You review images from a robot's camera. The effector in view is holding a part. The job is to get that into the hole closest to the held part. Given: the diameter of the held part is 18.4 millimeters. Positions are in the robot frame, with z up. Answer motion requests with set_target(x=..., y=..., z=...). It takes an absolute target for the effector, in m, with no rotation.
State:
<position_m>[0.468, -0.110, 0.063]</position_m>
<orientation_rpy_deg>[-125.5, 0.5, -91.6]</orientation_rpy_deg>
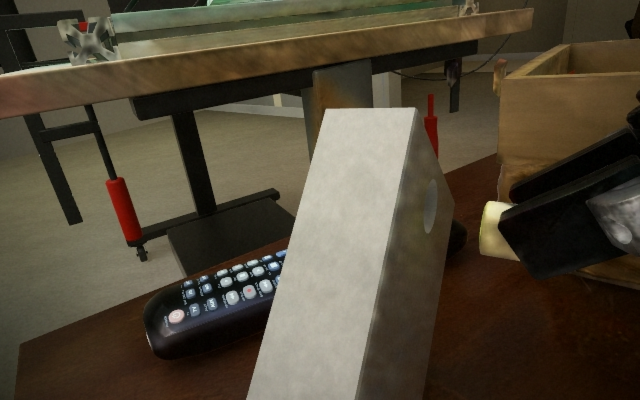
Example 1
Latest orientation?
[-125.5, 0.5, -91.6]
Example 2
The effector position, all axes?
[0.468, -0.110, 0.063]
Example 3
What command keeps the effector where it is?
set_target(x=0.468, y=-0.110, z=0.063)
